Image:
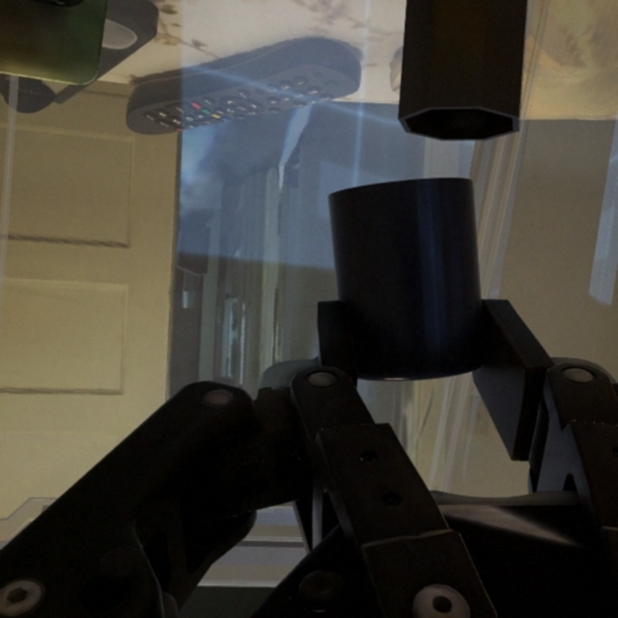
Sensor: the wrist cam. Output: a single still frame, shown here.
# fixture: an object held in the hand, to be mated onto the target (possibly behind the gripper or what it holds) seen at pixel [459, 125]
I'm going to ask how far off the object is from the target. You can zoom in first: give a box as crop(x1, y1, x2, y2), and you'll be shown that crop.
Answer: crop(230, 0, 600, 370)
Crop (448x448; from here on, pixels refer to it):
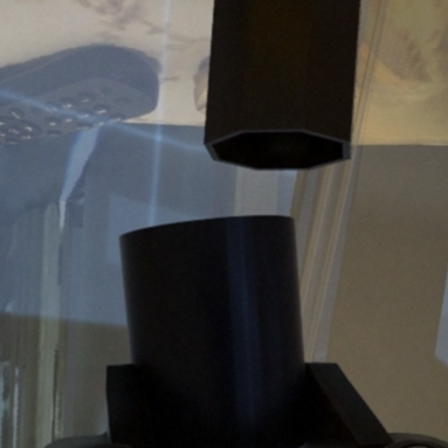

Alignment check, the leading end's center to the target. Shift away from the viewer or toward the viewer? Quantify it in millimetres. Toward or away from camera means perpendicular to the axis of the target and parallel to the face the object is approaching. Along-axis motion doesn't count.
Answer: 2.7 mm toward

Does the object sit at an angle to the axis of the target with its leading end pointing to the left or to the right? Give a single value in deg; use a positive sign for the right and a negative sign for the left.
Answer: -8

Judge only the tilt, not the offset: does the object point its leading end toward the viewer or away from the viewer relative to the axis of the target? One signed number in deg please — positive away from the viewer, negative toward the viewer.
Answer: -5

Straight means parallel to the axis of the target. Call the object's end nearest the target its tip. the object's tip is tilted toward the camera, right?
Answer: yes

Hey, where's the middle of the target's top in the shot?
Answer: (277, 151)

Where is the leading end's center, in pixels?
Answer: (205, 228)

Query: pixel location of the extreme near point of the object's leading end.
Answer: (203, 218)

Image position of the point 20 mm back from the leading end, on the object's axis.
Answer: (213, 329)

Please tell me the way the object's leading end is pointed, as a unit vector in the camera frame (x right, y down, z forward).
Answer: [-0.09, -0.99, -0.05]

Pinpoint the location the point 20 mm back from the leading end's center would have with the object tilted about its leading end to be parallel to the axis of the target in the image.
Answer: (198, 329)

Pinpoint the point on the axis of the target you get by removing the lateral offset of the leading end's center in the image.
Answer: (272, 229)

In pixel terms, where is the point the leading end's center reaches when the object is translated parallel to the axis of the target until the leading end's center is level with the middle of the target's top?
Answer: (210, 153)
